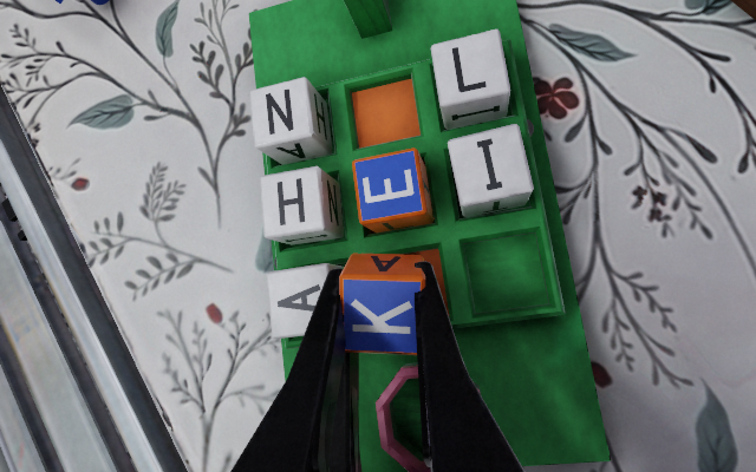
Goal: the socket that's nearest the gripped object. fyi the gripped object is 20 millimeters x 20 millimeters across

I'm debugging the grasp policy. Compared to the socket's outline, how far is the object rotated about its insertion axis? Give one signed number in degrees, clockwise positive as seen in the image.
12°
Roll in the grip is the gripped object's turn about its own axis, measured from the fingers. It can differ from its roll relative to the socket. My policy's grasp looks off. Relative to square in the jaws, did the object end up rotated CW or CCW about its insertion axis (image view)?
CW
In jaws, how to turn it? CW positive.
-6°
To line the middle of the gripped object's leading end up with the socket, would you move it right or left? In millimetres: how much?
right, 4 mm
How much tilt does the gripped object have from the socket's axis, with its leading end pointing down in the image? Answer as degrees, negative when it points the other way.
-20
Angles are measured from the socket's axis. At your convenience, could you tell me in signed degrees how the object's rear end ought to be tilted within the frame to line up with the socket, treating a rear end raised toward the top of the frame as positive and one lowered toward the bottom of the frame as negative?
+20°
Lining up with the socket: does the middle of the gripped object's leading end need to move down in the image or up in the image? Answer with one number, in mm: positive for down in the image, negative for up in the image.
-1
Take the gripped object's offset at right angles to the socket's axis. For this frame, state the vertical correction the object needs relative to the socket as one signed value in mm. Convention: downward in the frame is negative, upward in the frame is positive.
+1 mm
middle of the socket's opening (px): [408, 286]
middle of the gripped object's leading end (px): [386, 287]
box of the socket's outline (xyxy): [367, 243, 452, 329]
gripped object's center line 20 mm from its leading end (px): [381, 316]
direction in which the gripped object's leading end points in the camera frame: [0.08, -0.22, 0.97]
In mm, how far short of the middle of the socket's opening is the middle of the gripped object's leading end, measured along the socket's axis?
Hard to tell from nearly end-on: probably 13 to 28 mm. A look from the side would help.
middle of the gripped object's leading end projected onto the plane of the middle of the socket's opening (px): [397, 288]
